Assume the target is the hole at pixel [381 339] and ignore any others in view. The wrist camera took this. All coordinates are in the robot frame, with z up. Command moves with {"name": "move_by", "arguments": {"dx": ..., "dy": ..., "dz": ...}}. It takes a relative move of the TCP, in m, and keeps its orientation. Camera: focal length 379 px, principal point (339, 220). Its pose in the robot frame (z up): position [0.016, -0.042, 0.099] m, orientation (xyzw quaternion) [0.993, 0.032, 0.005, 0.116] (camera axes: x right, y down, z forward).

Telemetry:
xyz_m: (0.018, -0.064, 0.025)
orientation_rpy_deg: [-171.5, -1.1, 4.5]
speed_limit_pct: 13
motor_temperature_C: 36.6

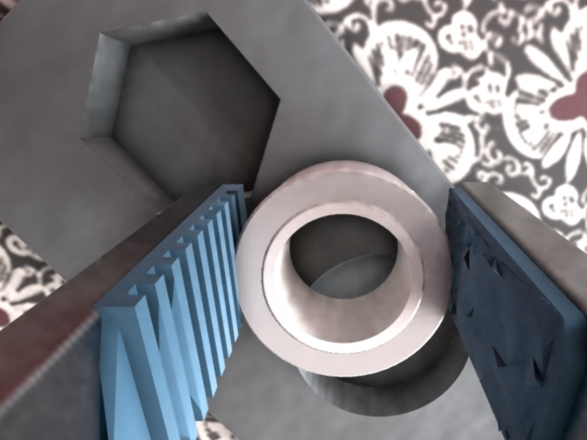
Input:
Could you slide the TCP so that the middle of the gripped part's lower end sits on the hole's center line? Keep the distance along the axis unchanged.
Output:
{"name": "move_by", "arguments": {"dx": 0.011, "dy": -0.022, "dz": 0.000}}

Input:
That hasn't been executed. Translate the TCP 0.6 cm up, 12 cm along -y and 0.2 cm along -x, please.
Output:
{"name": "move_by", "arguments": {"dx": -0.002, "dy": -0.120, "dz": 0.006}}
